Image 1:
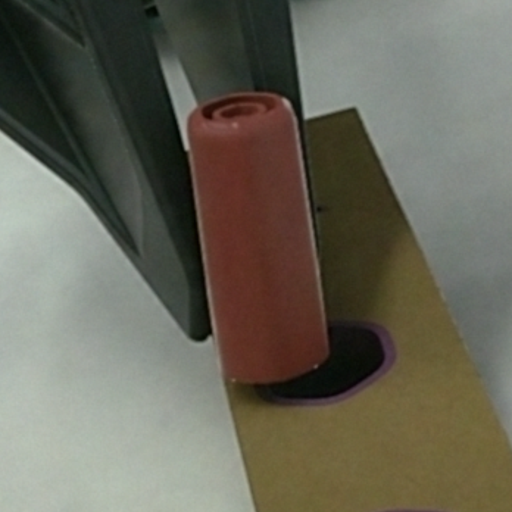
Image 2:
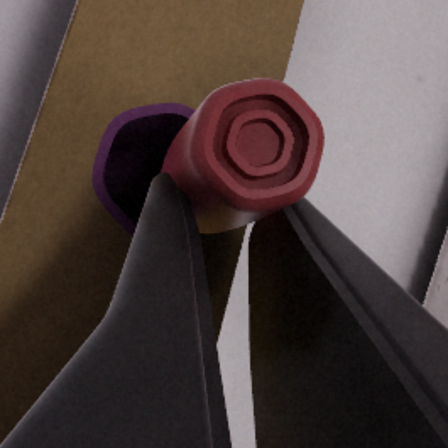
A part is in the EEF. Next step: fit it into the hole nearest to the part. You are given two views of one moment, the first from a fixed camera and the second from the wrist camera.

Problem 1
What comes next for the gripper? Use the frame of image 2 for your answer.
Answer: Tilt the part's rear end 7° to the right and 6° toward the top of the picture, pivoting on its leading end. Move the part 5.2 mm to the left and 1.1 mm toward the top of the picture. Then slide it straight in.
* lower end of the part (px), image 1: (274, 359)
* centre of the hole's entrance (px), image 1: (323, 362)
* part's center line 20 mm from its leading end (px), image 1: (251, 197)
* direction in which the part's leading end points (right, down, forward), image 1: [0.05, 0.95, 0.31]
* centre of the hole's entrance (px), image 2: (164, 171)
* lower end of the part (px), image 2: (213, 179)
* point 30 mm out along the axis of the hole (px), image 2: (239, 101)
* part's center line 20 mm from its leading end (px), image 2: (241, 157)
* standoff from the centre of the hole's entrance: 2.4 mm
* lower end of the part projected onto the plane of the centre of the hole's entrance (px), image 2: (207, 183)
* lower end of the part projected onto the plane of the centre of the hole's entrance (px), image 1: (278, 376)
